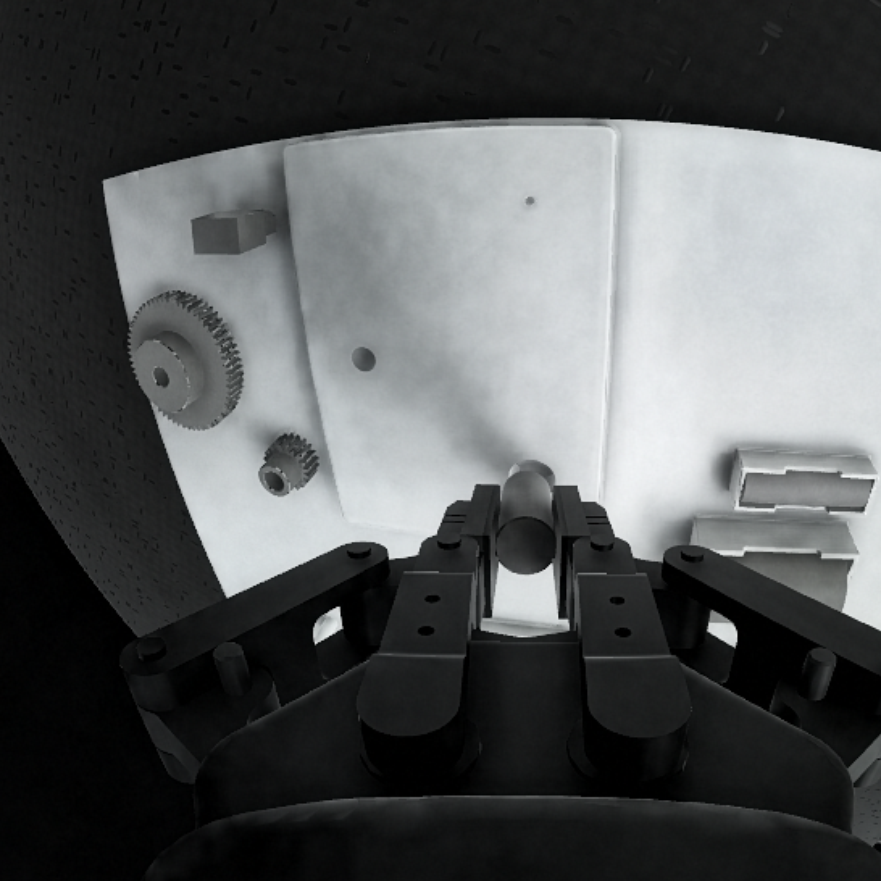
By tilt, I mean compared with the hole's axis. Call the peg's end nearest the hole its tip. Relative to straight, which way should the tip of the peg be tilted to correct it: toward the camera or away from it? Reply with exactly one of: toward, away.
toward
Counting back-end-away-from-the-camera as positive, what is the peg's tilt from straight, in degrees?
-22 degrees
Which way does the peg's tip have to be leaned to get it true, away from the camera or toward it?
Toward
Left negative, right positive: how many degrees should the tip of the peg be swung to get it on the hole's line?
4°
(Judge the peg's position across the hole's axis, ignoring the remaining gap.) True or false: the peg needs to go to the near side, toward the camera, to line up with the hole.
False
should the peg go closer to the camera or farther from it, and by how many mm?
farther from the camera, 2.7 mm
